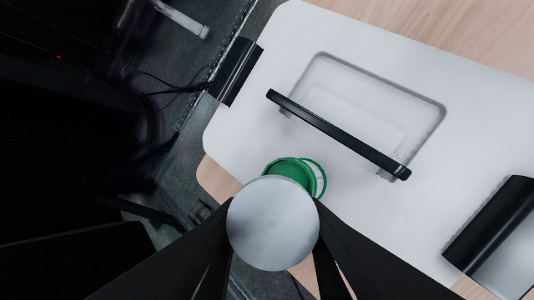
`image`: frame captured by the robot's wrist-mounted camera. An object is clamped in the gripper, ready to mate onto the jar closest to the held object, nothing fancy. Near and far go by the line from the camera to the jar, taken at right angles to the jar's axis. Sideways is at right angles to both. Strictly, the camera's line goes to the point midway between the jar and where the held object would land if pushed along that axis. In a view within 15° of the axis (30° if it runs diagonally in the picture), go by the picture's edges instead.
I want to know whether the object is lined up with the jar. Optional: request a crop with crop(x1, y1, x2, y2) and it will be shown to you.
crop(210, 120, 360, 270)
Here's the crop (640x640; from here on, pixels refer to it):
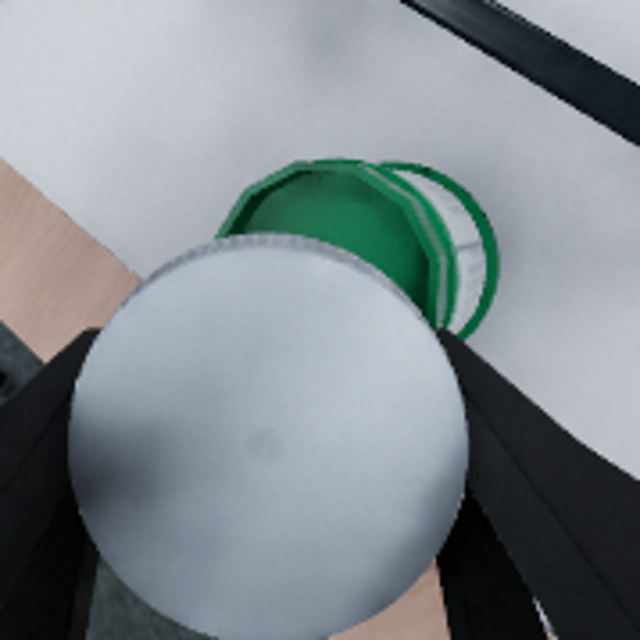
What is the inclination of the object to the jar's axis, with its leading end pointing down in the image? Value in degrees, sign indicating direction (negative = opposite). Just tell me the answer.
-13
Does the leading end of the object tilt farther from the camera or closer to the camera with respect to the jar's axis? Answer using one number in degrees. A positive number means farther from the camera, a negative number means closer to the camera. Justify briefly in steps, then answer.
Leading end at [267, 417]
10 mm back along its center line: [266, 451]
If it were straight, that would be at [230, 439]
The difference has a component of 25.5 px closer to the camera
At about 9.07 px/mm, that's 25.5 / 9.07 = 2.8 mm
Its tail end leans asin(2.8 / 10) = 16° that way, so its leading end points farther from the camera
Final answer: 16
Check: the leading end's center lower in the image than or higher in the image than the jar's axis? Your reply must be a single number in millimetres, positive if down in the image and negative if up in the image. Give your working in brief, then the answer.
Leading end at [267, 417], jar at [318, 280]
Gap along the axis ≈ 29.7 mm
Pushed straight on, it lands at [343, 371]
Its miss has a component of 93.6 px down in the image
Scale that way ≈ 7.18 px/mm
Offset = 93.6 / 7.18 = 13.0 mm
Final answer: 13.0
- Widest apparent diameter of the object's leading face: 373 px
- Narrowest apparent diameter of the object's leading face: 364 px
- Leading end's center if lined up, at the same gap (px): [237, 300]
